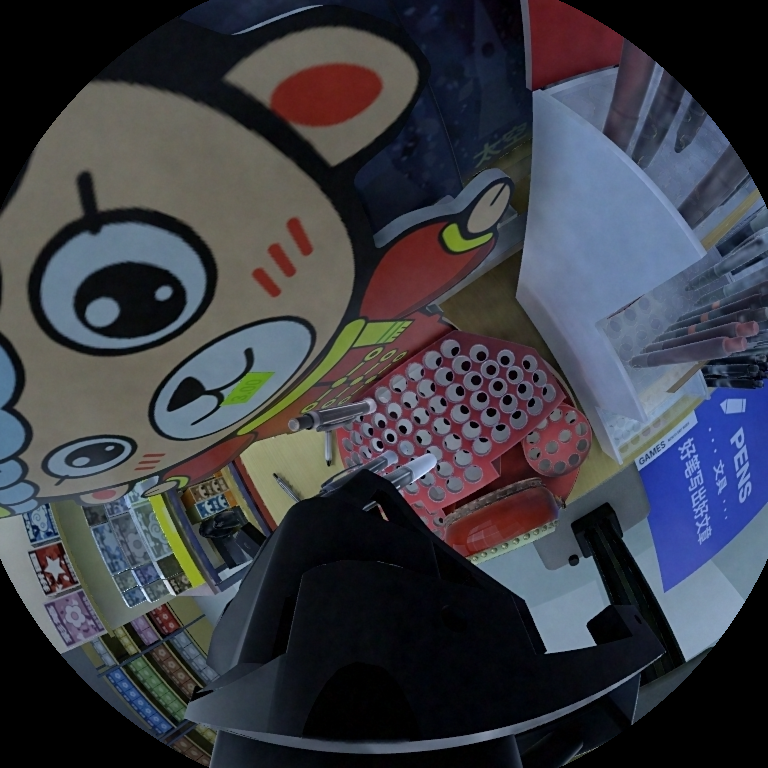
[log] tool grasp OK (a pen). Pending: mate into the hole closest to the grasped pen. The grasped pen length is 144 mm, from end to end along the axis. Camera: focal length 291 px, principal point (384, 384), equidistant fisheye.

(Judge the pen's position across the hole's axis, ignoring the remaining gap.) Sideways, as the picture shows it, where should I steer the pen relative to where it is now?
Further left
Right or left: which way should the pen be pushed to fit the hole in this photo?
It should be pushed to the left.
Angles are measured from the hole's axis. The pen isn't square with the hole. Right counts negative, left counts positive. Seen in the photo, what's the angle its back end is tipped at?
4.5°
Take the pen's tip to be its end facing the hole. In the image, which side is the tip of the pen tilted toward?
Right
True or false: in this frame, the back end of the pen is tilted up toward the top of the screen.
True
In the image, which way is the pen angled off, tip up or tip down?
Tip down
